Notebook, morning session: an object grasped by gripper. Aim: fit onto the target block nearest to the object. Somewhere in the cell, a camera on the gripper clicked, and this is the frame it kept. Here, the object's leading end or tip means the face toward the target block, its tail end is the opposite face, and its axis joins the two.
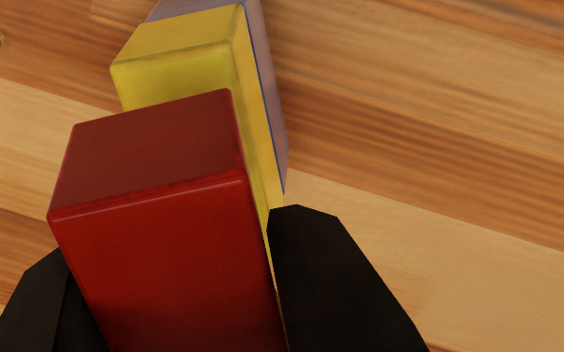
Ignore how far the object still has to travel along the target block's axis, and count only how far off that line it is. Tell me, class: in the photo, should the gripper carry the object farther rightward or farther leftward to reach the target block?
It should carry it farther leftward.

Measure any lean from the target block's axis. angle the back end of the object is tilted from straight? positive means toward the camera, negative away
+3°

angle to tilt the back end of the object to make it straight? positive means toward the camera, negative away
-3°

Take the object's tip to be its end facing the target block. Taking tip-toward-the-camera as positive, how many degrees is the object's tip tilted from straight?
-3 degrees

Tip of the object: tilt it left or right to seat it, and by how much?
Right by 11°

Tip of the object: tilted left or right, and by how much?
Left by 11°

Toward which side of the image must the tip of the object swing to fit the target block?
Right
